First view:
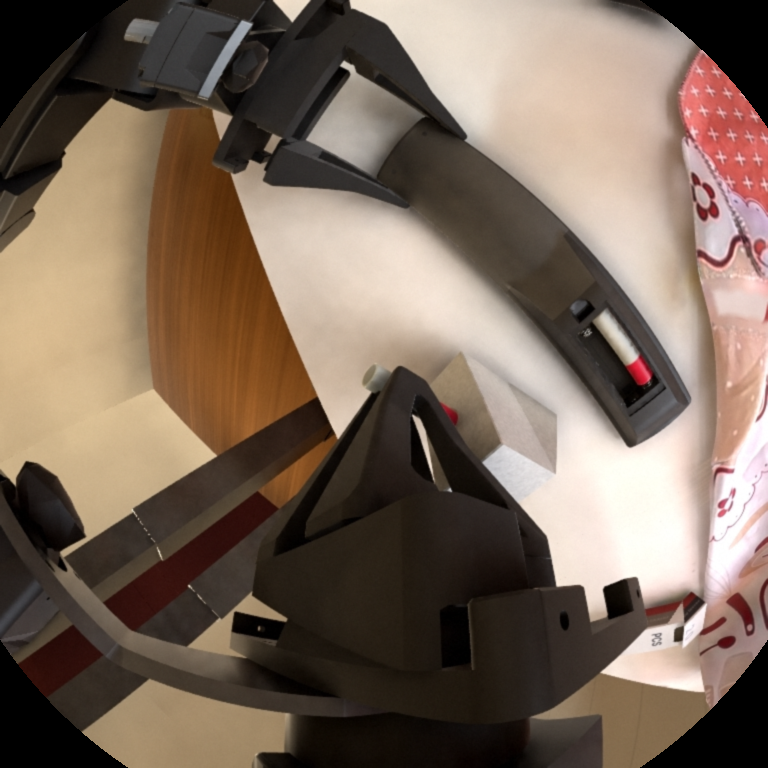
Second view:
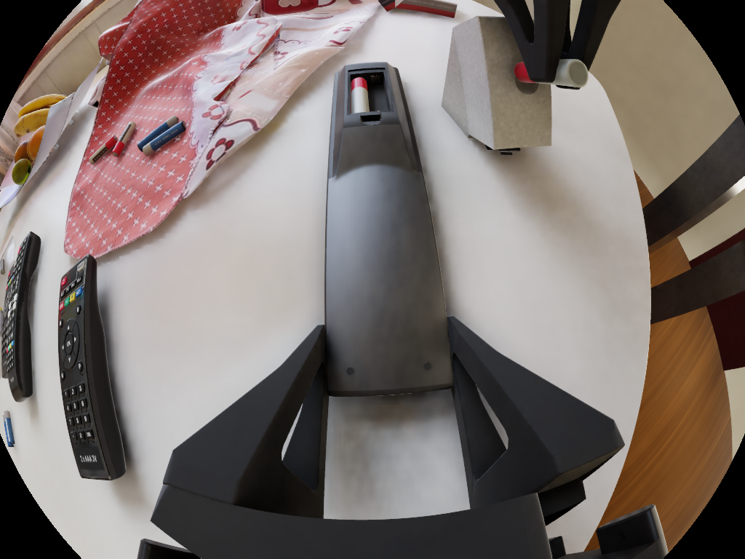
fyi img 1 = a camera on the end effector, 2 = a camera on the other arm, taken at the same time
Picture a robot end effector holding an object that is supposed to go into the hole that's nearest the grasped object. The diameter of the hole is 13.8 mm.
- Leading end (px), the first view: (451, 423)
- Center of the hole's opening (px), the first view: (447, 421)
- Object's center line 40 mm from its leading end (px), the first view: (377, 379)
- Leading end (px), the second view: (522, 72)
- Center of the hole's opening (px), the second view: (527, 81)
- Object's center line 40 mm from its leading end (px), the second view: (571, 72)
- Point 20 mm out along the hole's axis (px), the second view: (550, 84)
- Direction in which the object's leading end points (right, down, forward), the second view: [0.03, -0.63, 0.78]
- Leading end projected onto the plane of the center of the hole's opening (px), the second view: (521, 72)
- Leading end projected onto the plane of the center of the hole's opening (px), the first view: (453, 423)
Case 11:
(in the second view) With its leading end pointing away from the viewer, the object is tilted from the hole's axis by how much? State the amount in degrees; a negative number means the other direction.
+3
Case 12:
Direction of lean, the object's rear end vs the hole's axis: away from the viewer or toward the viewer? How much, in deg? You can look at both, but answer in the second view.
Toward, 3°
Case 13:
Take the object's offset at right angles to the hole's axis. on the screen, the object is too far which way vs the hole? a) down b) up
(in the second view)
b
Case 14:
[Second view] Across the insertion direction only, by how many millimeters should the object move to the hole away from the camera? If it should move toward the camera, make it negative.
+3.2 mm
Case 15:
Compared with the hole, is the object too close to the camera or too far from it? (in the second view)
Too close
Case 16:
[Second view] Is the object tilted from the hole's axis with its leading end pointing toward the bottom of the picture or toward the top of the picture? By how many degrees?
Down, 2°
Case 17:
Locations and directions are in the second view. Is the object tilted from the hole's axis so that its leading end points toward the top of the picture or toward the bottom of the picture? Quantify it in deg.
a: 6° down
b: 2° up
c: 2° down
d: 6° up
c
